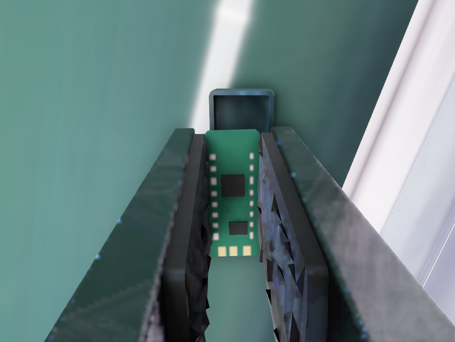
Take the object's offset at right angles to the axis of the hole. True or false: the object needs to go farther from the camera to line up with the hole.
False
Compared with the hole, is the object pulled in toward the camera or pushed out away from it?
Pushed out
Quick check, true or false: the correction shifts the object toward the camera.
True
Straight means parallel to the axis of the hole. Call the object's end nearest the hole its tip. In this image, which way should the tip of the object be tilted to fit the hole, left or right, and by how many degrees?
Right, 10 degrees
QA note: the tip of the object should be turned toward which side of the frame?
Right
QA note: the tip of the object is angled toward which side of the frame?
Left
